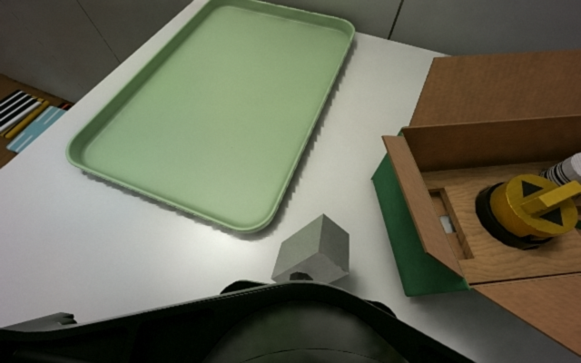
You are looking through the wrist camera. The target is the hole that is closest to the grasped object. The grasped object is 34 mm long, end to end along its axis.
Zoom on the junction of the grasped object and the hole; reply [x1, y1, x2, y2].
[270, 230, 370, 330]
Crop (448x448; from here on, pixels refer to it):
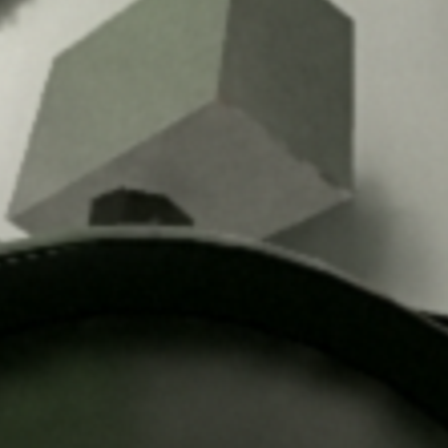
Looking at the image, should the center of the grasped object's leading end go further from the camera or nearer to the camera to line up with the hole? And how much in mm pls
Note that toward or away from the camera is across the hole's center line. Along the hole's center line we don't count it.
further, 3.3 mm
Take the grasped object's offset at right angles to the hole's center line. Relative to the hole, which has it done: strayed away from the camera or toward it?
toward
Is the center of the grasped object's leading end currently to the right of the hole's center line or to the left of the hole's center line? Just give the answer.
right
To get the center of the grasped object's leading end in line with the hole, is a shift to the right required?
no
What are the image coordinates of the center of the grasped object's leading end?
(157, 219)
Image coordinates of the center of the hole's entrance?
(140, 222)
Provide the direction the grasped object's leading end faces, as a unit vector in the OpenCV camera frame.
[0.22, -0.54, 0.81]
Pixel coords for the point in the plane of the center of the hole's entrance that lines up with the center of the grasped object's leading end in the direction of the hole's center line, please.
(158, 214)
